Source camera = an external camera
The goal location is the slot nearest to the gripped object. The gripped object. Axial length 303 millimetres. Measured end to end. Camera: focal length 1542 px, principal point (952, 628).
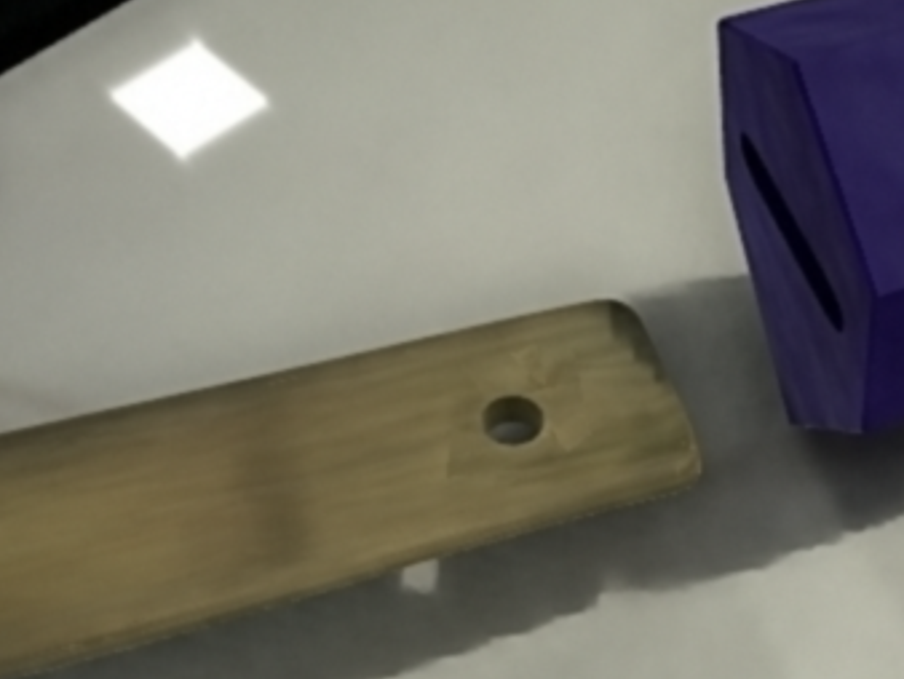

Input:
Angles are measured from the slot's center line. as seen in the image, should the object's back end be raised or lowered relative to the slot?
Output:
it should be lowered.

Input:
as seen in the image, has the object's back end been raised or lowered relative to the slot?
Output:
it's been raised.

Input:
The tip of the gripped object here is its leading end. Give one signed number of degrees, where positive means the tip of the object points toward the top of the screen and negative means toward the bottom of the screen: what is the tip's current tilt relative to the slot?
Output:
-4

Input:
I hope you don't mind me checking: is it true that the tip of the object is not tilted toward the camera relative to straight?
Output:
Yes

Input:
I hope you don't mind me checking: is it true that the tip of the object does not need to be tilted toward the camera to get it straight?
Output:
No

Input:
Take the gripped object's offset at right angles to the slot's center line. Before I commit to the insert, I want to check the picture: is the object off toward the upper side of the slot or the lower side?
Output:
It's off toward the lower side in the picture.

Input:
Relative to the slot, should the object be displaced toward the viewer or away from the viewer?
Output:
Toward the viewer
